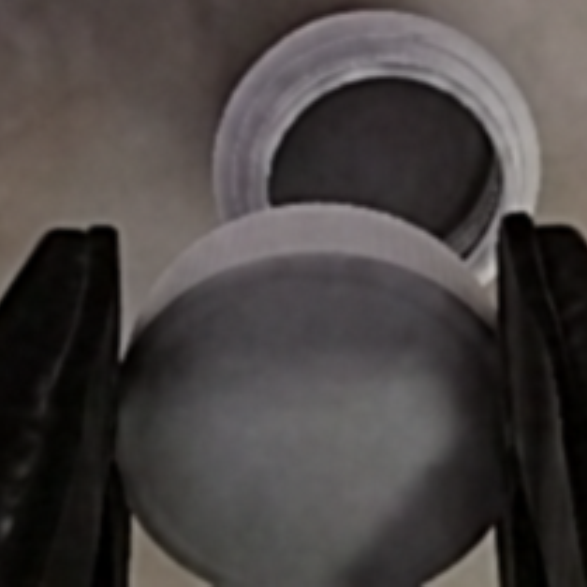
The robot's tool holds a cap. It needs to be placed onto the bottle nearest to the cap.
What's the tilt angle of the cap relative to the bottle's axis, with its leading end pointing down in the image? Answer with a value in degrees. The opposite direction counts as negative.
-7
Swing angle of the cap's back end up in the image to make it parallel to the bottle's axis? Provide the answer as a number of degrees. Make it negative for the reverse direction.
7
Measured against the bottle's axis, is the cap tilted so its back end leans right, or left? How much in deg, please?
1° left
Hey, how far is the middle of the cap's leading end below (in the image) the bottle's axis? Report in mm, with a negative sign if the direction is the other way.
11.8
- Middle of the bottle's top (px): (386, 190)
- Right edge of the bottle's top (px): (519, 186)
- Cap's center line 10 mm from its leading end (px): (317, 427)
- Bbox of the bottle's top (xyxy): [252, 62, 516, 314]
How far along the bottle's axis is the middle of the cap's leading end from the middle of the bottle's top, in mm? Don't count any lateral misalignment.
Unclear from nearly end-on: roughly 12 to 27 mm. A side view would help.
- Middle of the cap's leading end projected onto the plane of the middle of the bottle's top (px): (316, 313)
